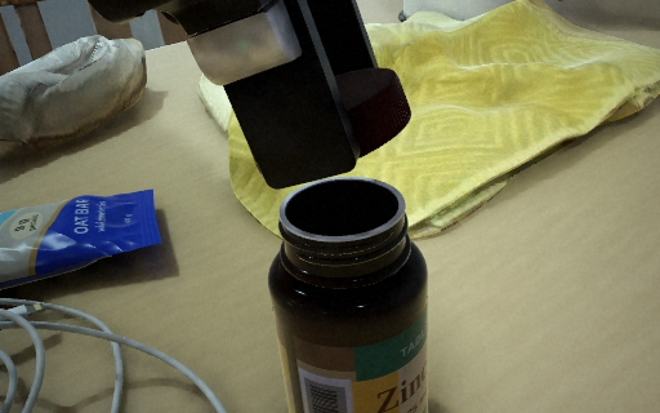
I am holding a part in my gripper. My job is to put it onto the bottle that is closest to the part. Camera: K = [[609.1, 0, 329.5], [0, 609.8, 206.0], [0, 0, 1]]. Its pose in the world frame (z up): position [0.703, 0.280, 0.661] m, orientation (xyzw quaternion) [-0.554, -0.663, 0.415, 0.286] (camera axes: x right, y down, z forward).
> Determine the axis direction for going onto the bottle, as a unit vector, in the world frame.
[0.00, 0.00, -1.00]
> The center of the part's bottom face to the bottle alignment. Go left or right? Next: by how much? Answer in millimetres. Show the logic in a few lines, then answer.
Bottom at [333, 138], bottle at [341, 205]
Gap along the axis ≈ 21.5 mm
Pushed straight on, it lands at [339, 211]
Its miss has a component of 2.5 px left
Scale that way ≈ 3.65 px/mm
Offset = 2.5 / 3.65 = 0.7 mm
Final answer: Right, 0.7 mm
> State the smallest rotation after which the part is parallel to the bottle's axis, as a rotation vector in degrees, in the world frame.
[-16, 1, 0]
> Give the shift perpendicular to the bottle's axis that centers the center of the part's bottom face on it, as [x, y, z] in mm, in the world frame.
[-3.7, -0.2, 0.0]
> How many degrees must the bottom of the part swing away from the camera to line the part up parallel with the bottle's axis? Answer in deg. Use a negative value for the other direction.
5
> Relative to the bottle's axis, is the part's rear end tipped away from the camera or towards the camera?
Away
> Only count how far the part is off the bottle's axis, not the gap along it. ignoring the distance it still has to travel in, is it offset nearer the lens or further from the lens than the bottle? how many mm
nearer the lens, 3.6 mm
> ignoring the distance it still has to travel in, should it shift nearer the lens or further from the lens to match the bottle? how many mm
further from the lens, 3.6 mm
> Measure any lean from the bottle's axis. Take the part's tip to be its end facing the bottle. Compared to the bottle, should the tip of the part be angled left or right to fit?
Left.
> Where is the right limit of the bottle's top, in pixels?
[405, 199]
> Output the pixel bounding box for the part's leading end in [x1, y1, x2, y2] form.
[259, 103, 411, 179]
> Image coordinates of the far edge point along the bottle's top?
[339, 176]
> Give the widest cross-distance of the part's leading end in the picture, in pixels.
164 px
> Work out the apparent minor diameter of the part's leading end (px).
50 px
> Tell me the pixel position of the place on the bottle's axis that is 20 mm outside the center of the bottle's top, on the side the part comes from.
[336, 138]
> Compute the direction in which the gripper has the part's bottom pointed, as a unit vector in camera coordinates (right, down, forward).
[0.35, 0.85, 0.40]
